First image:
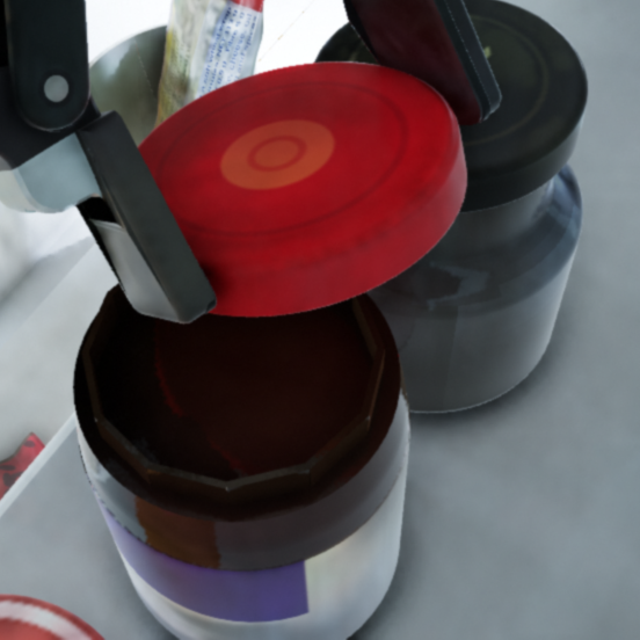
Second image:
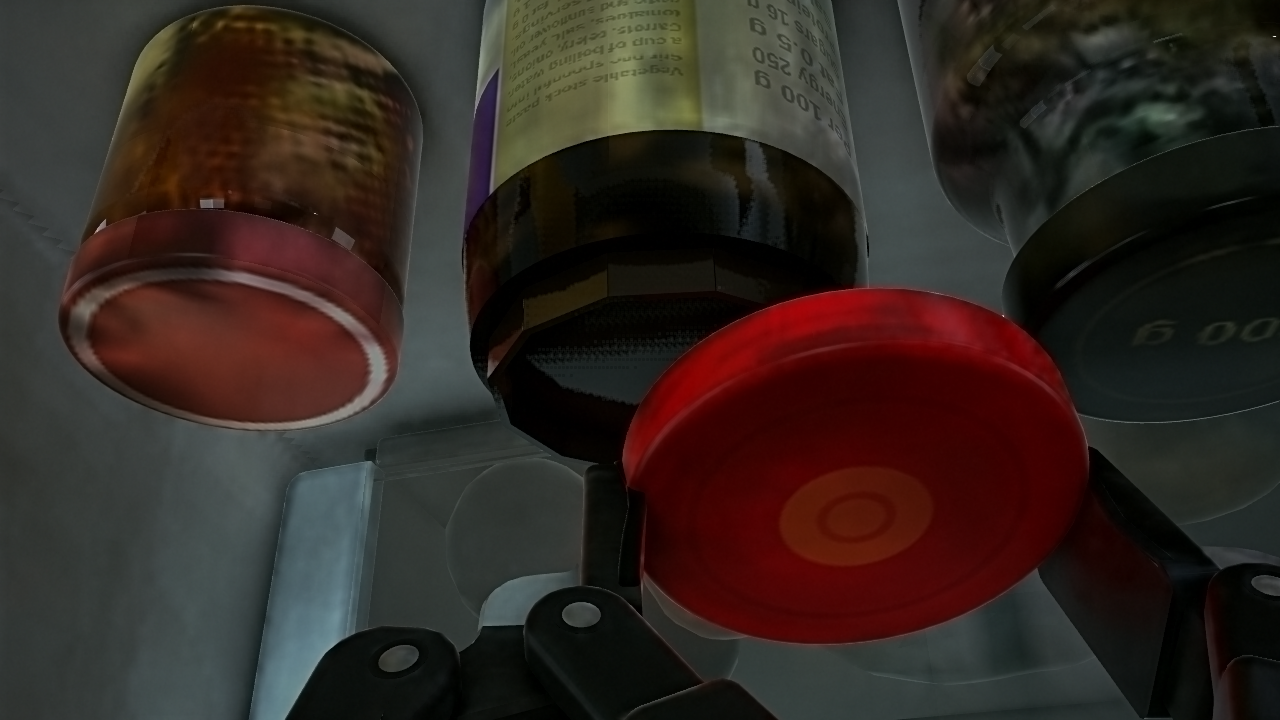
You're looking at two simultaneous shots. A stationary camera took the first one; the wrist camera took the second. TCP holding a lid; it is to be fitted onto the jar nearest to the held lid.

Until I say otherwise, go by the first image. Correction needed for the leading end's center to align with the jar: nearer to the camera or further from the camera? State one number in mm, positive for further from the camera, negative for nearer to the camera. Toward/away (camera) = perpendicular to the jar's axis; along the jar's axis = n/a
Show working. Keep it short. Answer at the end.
The first image: leading end at [289, 200], jar at [228, 350]
The second image: leading end at [842, 459], jar at [668, 395]
Let g be the gap along the axis, d the offset away from the first image's camera, and s the offset to the right in the first image
s ≈ 13.9 mm
In the first image it looks 26.7 mm out along the axis: 0.54 g + 0.84 d - 0.05 s = 26.7
In the second image it looks 10.3 mm out along the axis: 0.86 g - 0.39 d + 0.32 s = 10.3
Solving: g = 16.7 mm, d = 21.9 mm
So: -21.9
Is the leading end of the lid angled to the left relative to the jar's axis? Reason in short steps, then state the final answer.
Leading end at [289, 200]
10 mm back along its center line: [277, 157]
If it were straight, that would be at [287, 164]
The difference has a component of 8.8 px to the left
At about 5.56 px/mm, that's 8.8 / 5.56 = 1.6 mm
Its tail end leans asin(1.6 / 10) = 9° that way, so its leading end points to the right
So: No
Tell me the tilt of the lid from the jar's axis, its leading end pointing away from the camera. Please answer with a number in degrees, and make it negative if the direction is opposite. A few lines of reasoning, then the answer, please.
If it were straight, the lid would be seen about 40° from end-on
It's seen about 54° from end-on
Its tail end leans 54 - 40 = 14° further from the camera, so its leading end points nearer to the camera
So: -14
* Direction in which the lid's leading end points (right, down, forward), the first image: [0.33, 0.74, 0.59]
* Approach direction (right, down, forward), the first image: [0.18, 0.60, 0.78]
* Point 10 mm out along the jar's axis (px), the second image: [671, 451]
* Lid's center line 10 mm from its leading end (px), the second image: [854, 512]
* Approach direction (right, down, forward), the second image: [-0.02, -0.85, 0.53]
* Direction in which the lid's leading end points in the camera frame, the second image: [-0.03, -0.67, 0.74]
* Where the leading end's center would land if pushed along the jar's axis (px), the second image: [830, 362]
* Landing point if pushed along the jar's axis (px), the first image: [291, 253]
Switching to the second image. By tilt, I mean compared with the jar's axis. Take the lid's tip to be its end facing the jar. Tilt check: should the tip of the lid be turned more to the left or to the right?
right
